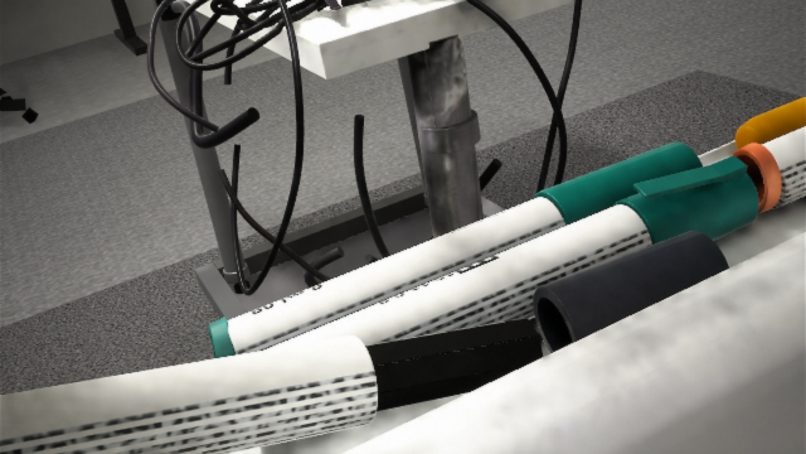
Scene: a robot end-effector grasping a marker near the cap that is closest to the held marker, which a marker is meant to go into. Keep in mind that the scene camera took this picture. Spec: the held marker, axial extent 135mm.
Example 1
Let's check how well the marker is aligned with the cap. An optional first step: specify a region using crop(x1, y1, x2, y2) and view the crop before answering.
crop(310, 144, 620, 454)
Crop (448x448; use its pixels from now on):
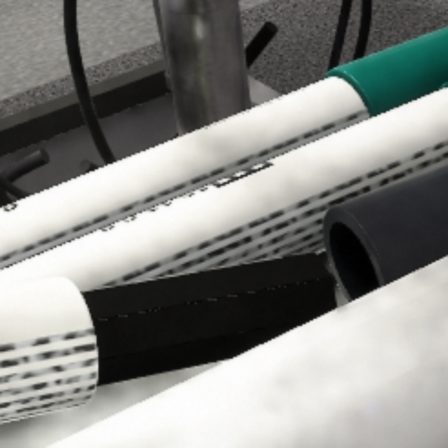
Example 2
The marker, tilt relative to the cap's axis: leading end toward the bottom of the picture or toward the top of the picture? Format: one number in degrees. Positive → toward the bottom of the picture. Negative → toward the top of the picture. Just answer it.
10
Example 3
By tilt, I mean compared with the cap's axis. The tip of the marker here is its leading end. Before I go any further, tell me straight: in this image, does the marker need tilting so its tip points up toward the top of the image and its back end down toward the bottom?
Yes
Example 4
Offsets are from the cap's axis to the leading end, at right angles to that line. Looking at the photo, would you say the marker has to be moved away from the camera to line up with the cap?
Yes
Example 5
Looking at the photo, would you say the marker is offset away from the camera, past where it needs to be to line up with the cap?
No
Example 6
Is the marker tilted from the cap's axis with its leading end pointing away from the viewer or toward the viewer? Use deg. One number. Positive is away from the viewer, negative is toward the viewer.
12
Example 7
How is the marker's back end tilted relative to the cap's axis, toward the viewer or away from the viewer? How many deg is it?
12° toward
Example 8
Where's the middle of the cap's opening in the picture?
x=356, y=267
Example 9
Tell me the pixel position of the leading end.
x=312, y=295
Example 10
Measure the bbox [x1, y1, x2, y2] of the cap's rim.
[331, 221, 383, 315]
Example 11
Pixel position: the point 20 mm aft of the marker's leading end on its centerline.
x=193, y=318
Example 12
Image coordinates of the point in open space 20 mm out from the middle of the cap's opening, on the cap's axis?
x=240, y=315
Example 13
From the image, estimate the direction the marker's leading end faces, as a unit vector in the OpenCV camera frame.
[0.91, -0.11, 0.40]
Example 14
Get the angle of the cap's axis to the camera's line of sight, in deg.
69
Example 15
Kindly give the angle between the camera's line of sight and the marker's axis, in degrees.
60
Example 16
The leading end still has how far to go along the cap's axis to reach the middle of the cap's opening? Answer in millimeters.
9.1 mm
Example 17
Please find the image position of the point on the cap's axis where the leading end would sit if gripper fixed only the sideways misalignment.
x=304, y=289
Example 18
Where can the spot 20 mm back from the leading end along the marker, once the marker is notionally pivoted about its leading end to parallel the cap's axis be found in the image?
x=191, y=345
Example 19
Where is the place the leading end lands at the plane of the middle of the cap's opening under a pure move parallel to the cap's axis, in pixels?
x=366, y=273
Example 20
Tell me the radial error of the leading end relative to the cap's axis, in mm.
2.9
